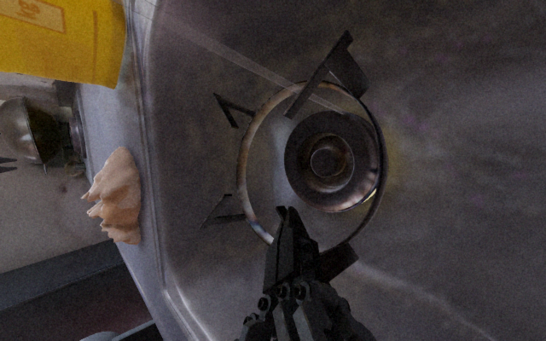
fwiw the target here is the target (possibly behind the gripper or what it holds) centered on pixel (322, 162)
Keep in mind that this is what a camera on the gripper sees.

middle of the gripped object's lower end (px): (295, 167)
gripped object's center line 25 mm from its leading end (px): (281, 165)
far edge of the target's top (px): (290, 169)
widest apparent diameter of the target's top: 81 px
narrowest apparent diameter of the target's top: 74 px
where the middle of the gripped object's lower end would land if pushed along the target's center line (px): (322, 162)

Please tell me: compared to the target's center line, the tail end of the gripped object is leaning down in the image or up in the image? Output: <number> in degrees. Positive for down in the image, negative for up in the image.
-12.1

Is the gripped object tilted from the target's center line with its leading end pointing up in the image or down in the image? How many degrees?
12.1° down

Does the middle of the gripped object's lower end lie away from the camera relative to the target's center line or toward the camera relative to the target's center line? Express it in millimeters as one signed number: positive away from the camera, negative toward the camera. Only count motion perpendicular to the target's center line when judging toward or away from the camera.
-0.3

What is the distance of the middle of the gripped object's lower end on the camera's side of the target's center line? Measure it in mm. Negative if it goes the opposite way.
0.3
